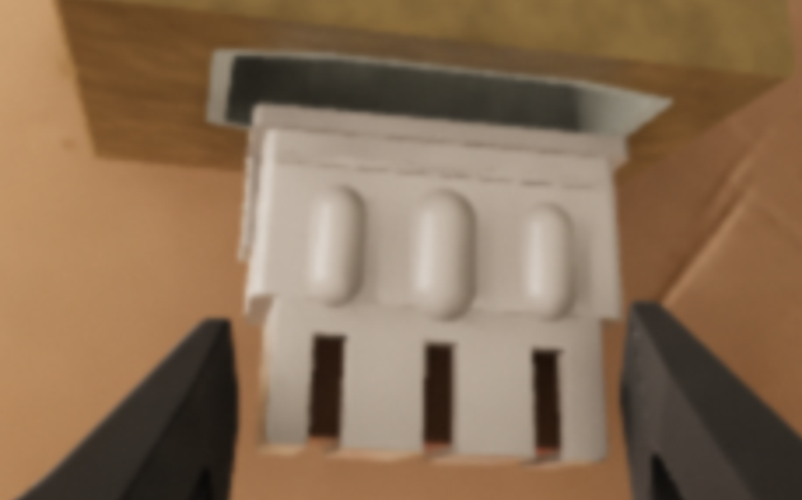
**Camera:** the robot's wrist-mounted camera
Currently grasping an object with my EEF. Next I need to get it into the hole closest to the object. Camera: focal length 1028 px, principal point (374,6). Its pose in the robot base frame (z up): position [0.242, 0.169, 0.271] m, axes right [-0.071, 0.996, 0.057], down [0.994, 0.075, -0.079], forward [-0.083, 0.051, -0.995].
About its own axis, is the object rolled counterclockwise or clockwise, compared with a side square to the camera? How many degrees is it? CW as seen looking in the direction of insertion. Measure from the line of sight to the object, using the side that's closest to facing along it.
clockwise, 11 deg
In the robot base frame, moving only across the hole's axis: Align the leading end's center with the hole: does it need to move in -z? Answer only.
no
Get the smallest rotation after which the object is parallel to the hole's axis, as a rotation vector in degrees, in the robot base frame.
[0, 2, 0]
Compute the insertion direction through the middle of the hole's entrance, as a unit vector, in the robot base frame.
[-0.94, 0.00, -0.34]
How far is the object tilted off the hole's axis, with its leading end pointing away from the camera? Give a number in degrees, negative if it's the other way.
2
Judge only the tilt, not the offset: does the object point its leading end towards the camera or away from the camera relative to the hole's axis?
away
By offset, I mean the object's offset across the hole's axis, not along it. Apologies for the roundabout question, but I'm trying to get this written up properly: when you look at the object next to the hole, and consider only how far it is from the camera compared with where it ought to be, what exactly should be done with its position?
Move it closer to the camera
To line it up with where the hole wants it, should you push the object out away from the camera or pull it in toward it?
Pull in
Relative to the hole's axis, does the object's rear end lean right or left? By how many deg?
right, 1 deg
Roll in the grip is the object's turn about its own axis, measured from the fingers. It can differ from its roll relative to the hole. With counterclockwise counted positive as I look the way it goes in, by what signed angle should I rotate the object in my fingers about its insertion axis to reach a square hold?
12°
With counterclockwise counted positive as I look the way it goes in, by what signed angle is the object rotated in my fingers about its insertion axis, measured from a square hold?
-12°
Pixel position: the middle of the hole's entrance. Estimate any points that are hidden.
(426,112)
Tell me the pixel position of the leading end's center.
(427,148)
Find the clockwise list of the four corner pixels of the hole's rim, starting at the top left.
(234,47), (661,94), (575,161), (223,127)
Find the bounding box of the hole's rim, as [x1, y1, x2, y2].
[223, 47, 661, 161]
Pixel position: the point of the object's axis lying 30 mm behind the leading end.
(423,412)
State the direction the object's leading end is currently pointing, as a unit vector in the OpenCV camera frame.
[0.04, -0.89, 0.45]
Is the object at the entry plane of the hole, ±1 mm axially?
yes
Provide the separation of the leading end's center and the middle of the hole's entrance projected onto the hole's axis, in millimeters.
0.6 mm
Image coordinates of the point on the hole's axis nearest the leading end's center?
(426,117)
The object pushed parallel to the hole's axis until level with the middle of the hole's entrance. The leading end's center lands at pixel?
(428,143)
